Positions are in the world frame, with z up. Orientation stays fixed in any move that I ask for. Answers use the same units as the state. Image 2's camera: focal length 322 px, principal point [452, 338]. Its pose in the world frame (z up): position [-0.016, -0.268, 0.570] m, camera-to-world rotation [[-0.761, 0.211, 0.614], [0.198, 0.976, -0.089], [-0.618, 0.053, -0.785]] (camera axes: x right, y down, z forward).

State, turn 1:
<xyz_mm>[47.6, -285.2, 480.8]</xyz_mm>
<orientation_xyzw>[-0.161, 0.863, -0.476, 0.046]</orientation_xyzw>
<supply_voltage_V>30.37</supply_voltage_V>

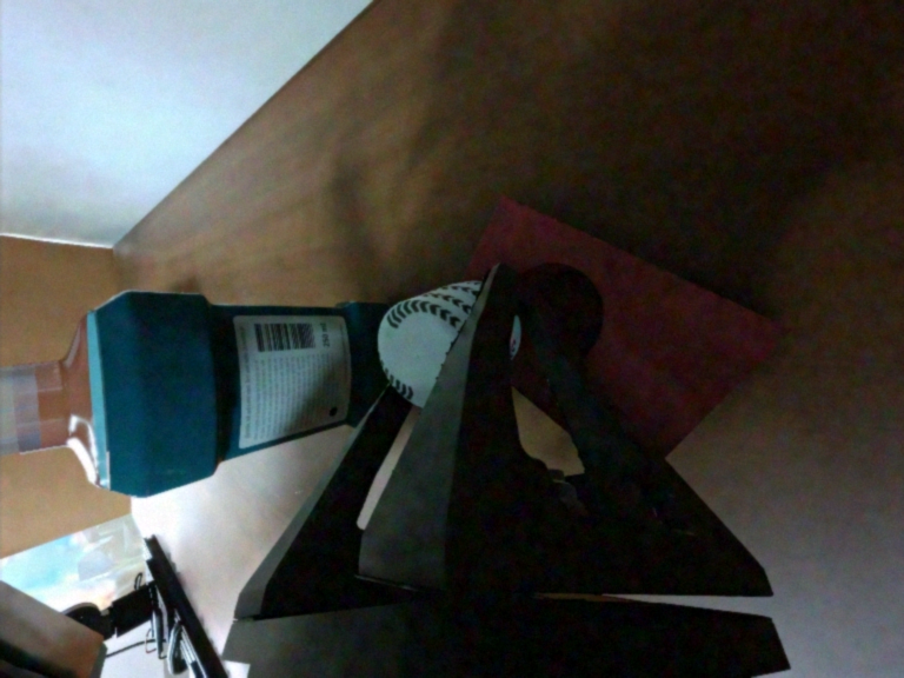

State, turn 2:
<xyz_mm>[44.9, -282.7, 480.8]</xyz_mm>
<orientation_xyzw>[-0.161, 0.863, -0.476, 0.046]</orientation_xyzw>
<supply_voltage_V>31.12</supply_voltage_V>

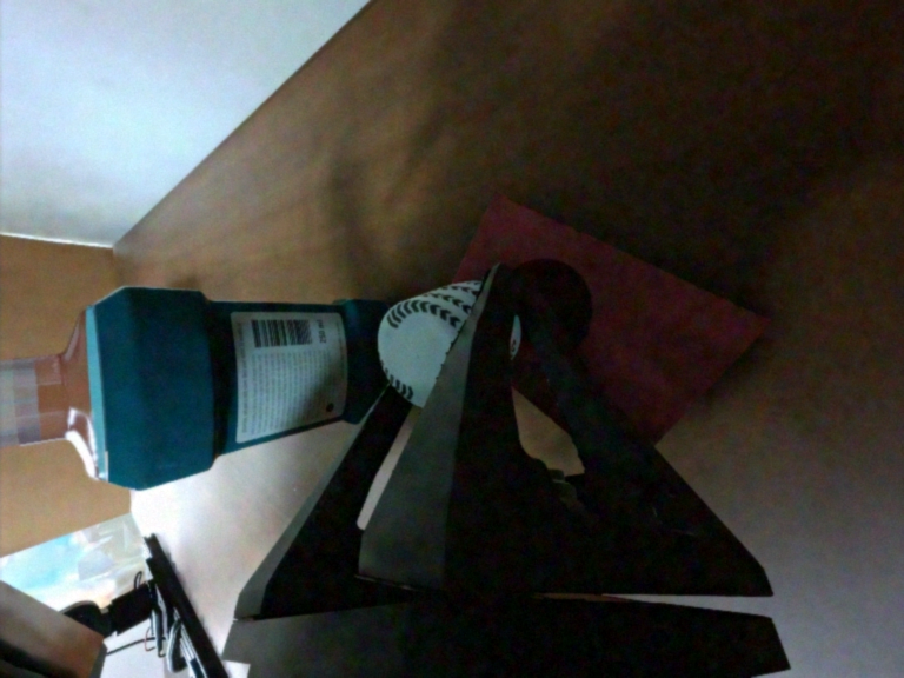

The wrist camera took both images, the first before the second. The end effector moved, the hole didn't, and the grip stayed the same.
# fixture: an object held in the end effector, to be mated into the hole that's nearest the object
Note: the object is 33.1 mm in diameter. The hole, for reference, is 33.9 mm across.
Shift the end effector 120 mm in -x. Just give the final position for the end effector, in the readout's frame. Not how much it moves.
[-75.1, -282.7, 480.8]
